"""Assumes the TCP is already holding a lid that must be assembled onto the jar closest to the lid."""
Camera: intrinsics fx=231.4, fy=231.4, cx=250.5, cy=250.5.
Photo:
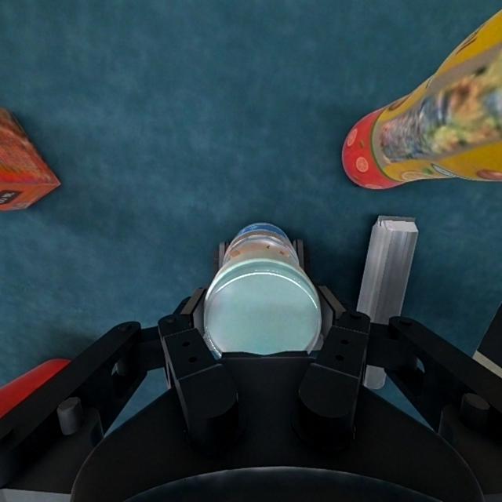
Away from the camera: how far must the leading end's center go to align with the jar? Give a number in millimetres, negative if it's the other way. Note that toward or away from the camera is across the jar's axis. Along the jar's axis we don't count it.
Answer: -6.3
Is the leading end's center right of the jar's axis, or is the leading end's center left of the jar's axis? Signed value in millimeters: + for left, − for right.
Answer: -0.4
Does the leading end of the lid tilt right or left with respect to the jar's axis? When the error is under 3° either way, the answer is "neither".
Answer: neither
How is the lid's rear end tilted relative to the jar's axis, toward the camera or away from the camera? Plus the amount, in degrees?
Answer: Toward, 1°
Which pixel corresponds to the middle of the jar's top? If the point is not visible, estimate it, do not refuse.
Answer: [260, 277]
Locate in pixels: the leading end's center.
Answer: [260, 299]
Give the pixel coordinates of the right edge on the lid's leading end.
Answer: [312, 300]
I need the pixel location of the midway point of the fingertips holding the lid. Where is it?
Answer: [261, 301]
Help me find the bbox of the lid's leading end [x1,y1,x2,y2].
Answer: [210, 250, 311, 344]
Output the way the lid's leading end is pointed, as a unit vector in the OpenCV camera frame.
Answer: [0.02, -0.21, 0.98]
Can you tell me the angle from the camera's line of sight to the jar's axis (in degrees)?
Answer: 20°
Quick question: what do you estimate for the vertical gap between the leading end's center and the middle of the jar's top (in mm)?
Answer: 25.9 mm
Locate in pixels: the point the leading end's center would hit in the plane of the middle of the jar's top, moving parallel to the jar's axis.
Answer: [261, 285]
